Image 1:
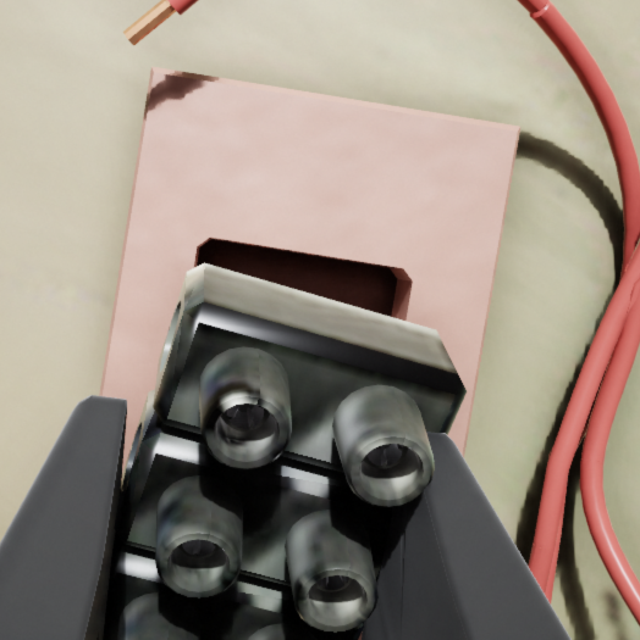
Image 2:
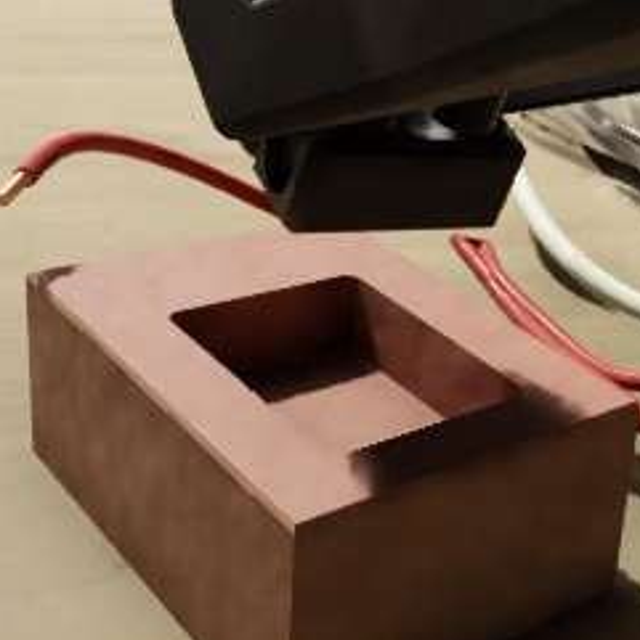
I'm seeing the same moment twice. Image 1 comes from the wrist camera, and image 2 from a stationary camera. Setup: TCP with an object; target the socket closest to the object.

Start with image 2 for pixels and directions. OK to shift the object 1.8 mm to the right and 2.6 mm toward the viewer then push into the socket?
Not yet. That move goes the wrong way. Tilt the object's tail end 13° to the left and 14° away from the viewer, pivoting on its leading end. Twist it 8° anticlockwise, as seen from its tail end. Shift the object 1.8 mm to the right and 2.6 mm away from the viewer. Then guide it straight in.

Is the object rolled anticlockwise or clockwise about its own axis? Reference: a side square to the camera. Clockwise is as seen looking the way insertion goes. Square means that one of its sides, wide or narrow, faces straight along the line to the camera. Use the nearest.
Anticlockwise
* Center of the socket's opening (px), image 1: [281, 407]
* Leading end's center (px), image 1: [258, 459]
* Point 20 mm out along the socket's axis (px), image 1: [292, 441]
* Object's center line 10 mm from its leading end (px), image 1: [263, 528]
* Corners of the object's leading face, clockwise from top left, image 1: [191, 254], [446, 328], [317, 636], [87, 579]
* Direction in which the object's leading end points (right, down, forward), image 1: [-0.01, -0.36, 0.93]
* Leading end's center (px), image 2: [334, 134]
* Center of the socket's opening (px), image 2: [342, 352]
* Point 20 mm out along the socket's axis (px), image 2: [352, 172]
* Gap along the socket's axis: 24.7 mm
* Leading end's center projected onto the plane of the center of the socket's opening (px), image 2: [323, 364]
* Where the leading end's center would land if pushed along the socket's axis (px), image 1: [252, 414]
